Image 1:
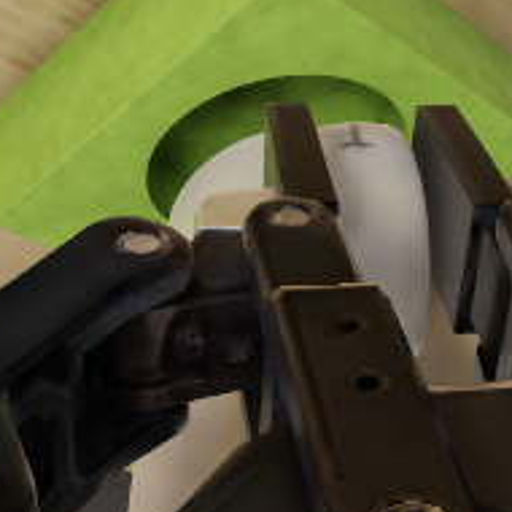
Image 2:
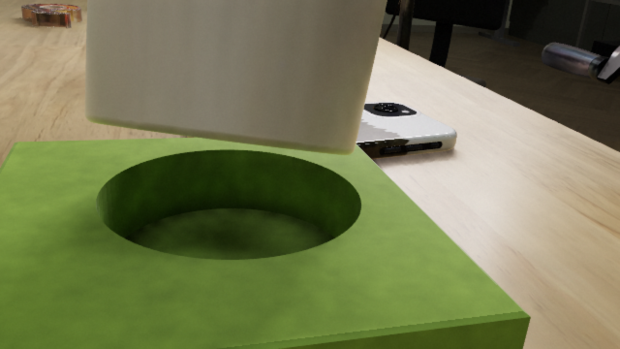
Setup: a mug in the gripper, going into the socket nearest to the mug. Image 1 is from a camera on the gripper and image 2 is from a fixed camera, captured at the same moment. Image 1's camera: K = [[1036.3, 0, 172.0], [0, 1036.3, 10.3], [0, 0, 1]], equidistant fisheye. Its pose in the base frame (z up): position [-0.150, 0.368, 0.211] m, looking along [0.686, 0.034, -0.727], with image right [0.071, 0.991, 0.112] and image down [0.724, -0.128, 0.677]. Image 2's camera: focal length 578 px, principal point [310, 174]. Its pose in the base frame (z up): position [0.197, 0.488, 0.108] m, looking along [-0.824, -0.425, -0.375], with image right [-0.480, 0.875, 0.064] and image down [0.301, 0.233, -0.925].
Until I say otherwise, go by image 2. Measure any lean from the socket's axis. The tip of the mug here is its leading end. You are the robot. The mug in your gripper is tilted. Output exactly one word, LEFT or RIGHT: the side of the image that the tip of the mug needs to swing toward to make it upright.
RIGHT
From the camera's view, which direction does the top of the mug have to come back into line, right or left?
Left
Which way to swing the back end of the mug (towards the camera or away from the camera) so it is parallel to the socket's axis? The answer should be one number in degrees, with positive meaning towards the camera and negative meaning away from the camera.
18.3
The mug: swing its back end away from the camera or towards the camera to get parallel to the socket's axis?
towards
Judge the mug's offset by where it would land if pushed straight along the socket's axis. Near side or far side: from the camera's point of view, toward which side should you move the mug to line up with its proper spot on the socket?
Far side
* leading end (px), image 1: [295, 233]
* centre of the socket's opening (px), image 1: [279, 167]
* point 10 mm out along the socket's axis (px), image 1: [285, 196]
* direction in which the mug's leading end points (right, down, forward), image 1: [0.01, -0.42, 0.91]
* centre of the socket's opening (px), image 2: [232, 193]
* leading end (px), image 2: [223, 139]
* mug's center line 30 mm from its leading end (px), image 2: [237, 24]
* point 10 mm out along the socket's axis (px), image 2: [233, 160]
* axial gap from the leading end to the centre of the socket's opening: 18 mm
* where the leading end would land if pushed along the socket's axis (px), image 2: [223, 202]
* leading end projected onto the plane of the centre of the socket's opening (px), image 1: [283, 180]
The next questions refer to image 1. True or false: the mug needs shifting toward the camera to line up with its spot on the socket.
True
